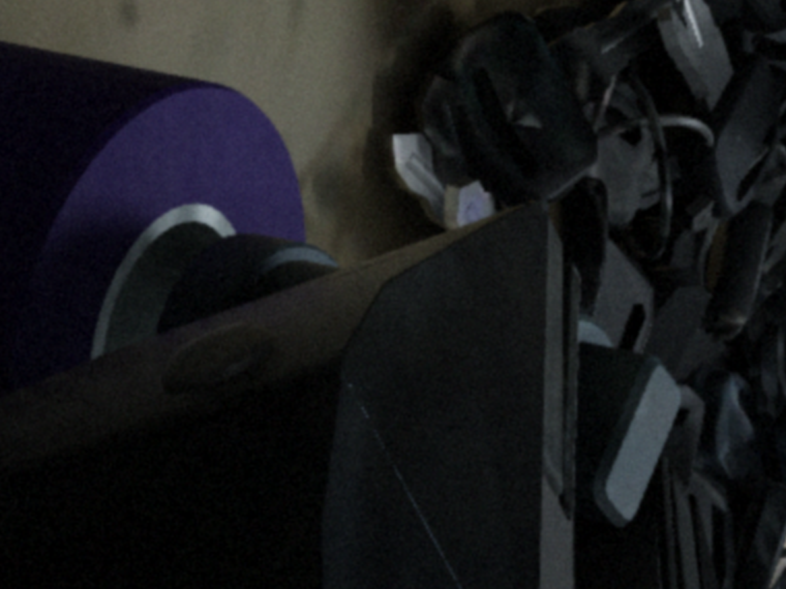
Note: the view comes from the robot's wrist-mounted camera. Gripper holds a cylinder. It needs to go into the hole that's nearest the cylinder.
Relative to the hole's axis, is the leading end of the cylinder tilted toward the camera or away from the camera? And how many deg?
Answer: away, 11°
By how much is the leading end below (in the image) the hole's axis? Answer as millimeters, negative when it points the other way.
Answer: -0.3
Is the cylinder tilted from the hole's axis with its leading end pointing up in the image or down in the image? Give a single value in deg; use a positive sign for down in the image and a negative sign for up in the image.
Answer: 1
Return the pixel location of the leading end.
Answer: [229, 344]
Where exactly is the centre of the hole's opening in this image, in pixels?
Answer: [173, 333]
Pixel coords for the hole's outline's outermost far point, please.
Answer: [229, 348]
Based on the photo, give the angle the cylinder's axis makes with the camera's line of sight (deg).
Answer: 48°
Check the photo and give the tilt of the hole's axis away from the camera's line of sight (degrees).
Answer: 57°
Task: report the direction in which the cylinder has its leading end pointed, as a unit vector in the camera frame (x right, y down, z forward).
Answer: [-0.79, -0.07, 0.61]
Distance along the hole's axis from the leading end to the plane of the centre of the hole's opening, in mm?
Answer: 6.5 mm
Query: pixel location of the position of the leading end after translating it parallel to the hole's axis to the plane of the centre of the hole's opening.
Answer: [148, 322]
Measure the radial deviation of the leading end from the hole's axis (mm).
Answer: 3.3 mm
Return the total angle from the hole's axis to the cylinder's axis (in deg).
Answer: 11°
